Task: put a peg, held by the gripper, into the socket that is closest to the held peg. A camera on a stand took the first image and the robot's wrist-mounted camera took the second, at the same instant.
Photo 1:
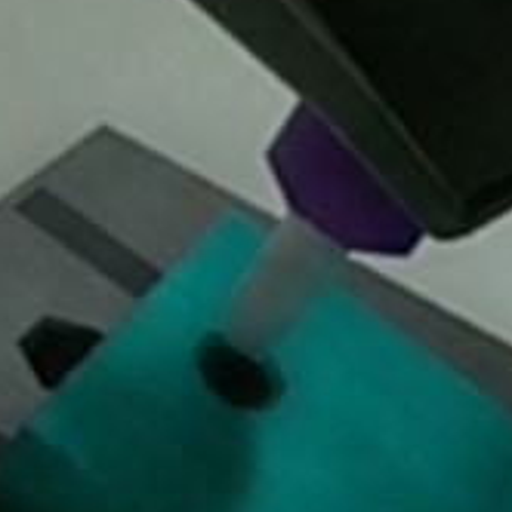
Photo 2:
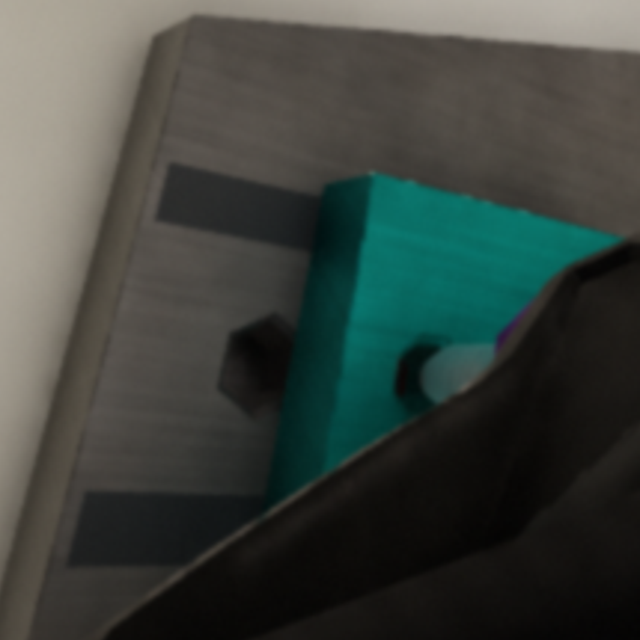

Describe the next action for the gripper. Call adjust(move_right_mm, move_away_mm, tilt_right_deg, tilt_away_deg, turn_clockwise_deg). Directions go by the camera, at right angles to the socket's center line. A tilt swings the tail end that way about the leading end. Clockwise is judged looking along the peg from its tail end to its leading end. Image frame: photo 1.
adjust(1.8, 0.0, 0, 0, 0)
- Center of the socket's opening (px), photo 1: (240, 369)
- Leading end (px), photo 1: (242, 339)
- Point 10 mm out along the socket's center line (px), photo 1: (281, 314)
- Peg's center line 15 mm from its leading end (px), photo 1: (305, 250)
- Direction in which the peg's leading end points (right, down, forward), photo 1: [-0.51, 0.66, 0.56]
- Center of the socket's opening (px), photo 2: (429, 377)
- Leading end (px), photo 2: (435, 376)
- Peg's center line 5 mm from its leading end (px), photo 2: (457, 377)
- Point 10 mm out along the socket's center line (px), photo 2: (473, 378)
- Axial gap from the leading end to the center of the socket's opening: 3.9 mm
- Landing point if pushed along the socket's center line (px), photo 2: (418, 376)
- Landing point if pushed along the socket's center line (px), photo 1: (227, 360)
